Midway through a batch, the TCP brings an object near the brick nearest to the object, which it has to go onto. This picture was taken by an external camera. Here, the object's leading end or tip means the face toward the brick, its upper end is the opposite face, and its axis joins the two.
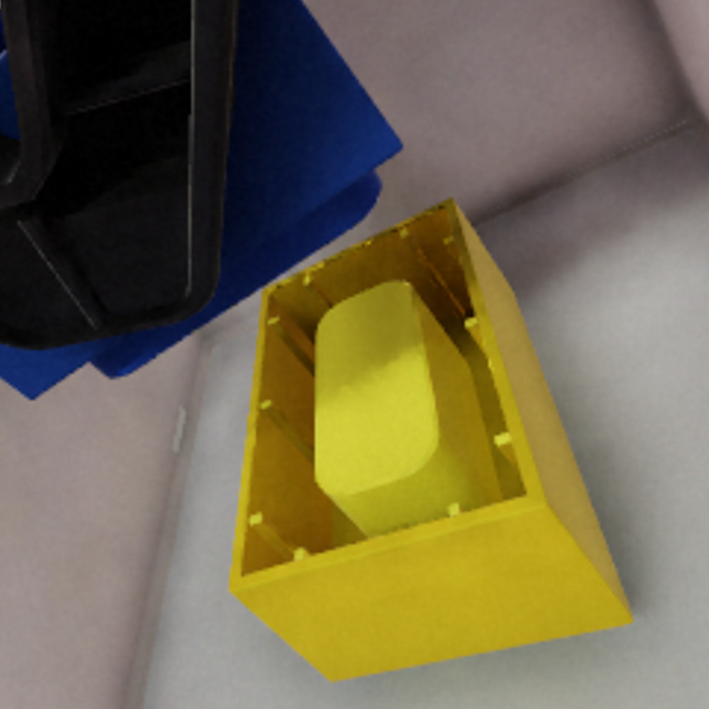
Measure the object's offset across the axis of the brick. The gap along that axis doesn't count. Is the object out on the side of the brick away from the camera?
No
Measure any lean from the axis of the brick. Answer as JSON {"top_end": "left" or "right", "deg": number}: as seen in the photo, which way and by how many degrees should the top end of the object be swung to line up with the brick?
{"top_end": "right", "deg": 3}
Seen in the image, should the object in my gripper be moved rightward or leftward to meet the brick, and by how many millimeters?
Leftward, 0.9 mm
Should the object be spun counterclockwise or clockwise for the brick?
Clockwise
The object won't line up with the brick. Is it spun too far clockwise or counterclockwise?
It's spun 10° too far counterclockwise.
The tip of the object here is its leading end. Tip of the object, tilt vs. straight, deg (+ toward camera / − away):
-4°
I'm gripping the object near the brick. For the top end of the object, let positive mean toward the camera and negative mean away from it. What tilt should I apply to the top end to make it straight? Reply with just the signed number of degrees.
-4
